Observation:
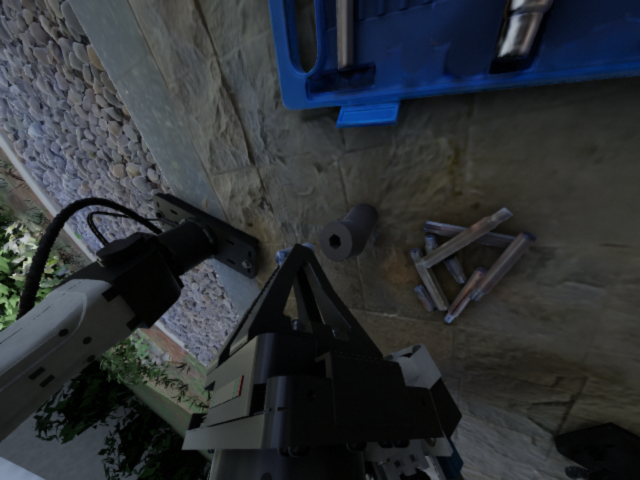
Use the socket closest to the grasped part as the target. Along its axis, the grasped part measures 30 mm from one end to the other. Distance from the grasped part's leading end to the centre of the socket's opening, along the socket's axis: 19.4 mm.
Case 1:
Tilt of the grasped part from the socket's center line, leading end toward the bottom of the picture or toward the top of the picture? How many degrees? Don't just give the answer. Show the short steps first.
Leading end at [309, 249]
20 mm back along its center line: [290, 255]
If it were straight, that would be at [289, 253]
The difference has a component of 2.1 px toward the bottom of the picture
At about 1.44 px/mm, that's 2.1 / 1.44 = 1.5 mm
Its tail end leans asin(1.5 / 20) = 4° that way, so its leading end points toward the top of the picture
Answer: up, 4°
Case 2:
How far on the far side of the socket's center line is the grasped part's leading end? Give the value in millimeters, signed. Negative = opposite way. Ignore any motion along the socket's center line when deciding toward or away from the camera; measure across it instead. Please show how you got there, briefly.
Leading end at [309, 249], socket at [334, 241]
Gap along the axis ≈ 19.4 mm
Pushed straight in, it lands at [325, 245]
Its miss has a component of 9.8 px further from the camera
Scale that way ≈ 0.95 px/mm
Offset = 9.8 / 0.95 = 10.3 mm
Answer: +10.3
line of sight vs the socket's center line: 38°
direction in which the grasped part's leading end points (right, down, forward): [0.63, -0.18, 0.76]
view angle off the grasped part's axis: 44°
